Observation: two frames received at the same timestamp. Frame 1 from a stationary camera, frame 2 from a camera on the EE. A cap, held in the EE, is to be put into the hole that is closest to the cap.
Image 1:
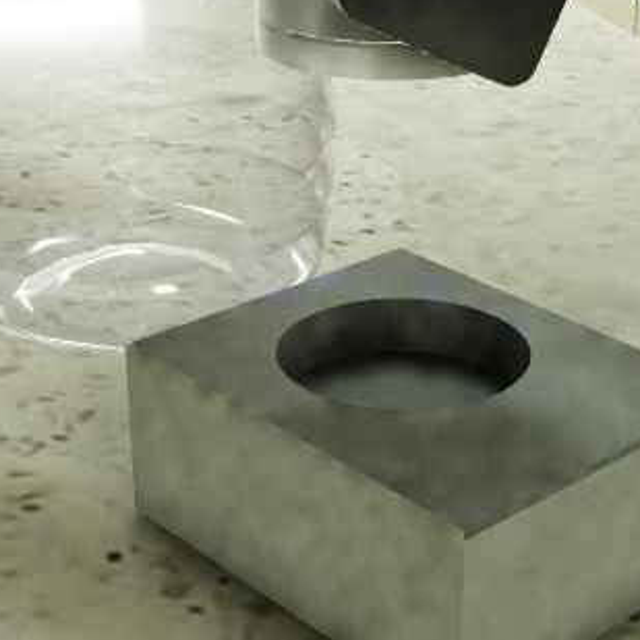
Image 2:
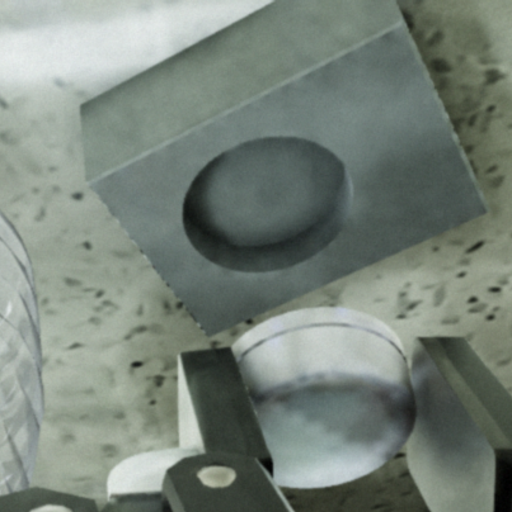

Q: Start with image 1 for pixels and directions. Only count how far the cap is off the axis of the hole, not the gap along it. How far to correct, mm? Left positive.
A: -1.7 mm
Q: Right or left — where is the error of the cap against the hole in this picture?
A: Left
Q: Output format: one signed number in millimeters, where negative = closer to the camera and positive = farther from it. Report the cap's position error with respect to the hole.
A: -1.2
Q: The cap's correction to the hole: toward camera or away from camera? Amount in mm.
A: Away from camera, 1.2 mm.
